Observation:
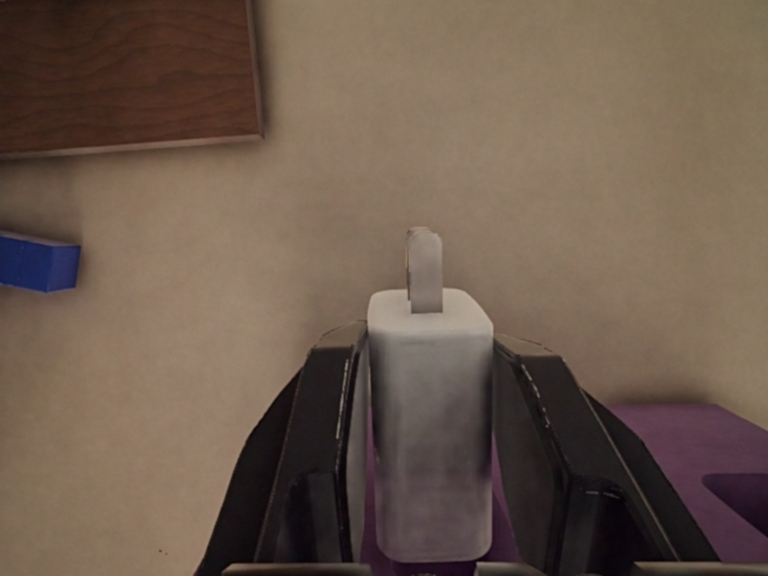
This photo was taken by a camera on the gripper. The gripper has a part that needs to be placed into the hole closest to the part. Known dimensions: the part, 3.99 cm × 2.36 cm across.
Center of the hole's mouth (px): (447, 520)
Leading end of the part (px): (427, 500)
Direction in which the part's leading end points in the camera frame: [0.03, 0.98, 0.18]
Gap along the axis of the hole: 5 mm
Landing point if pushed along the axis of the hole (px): (427, 519)
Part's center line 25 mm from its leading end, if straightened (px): (427, 392)
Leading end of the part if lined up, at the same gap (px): (447, 500)
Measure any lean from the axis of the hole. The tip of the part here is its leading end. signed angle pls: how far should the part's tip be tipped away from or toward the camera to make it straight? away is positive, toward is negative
-5°
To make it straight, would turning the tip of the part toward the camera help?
Yes
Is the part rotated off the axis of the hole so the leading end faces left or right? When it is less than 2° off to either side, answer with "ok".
ok
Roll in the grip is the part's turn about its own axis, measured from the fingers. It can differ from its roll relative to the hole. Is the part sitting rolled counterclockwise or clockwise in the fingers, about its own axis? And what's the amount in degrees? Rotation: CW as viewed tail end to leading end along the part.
2° counterclockwise
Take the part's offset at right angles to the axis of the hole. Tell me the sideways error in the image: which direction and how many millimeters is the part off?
Left, 4 mm
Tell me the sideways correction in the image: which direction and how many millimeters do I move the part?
Right, 4 mm
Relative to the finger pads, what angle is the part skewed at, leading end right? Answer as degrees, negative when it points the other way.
0
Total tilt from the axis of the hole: 5°
